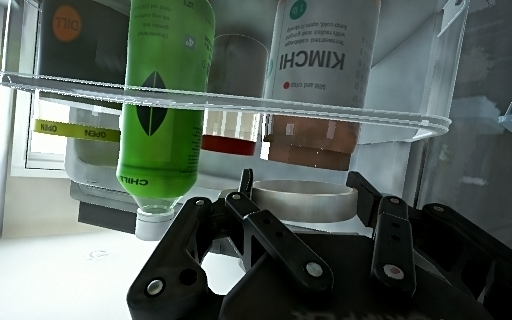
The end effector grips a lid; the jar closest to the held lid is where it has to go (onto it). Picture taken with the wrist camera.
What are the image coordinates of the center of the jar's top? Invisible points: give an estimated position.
(302, 163)
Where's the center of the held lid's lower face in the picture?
(300, 185)
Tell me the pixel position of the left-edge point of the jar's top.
(261, 157)
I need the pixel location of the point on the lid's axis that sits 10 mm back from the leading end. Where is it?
(300, 199)
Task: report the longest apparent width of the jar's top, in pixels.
88 px
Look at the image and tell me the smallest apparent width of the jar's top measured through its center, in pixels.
4 px
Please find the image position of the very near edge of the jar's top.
(302, 165)
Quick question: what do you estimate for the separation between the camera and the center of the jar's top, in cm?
17.4 cm
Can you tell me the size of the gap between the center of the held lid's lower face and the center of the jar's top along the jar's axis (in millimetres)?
14.9 mm
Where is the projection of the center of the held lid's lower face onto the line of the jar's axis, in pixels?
(299, 182)
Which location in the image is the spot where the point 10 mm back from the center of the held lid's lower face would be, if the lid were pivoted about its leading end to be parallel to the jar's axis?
(298, 199)
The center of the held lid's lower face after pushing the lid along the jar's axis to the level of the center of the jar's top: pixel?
(303, 165)
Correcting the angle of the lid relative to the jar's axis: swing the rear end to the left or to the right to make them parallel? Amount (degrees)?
left, 7°
